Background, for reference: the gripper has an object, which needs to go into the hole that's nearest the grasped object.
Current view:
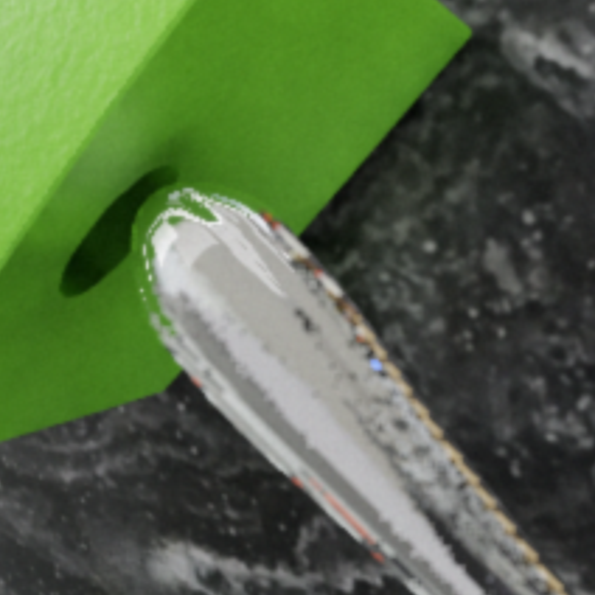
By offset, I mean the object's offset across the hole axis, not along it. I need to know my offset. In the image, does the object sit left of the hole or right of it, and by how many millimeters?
Right of it, 5.8 mm
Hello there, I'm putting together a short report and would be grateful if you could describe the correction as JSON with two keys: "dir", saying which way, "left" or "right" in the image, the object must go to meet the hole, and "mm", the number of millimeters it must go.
{"dir": "left", "mm": 5.8}
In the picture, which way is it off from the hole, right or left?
right
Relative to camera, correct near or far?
Far
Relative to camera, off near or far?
Near
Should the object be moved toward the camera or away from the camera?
away from the camera
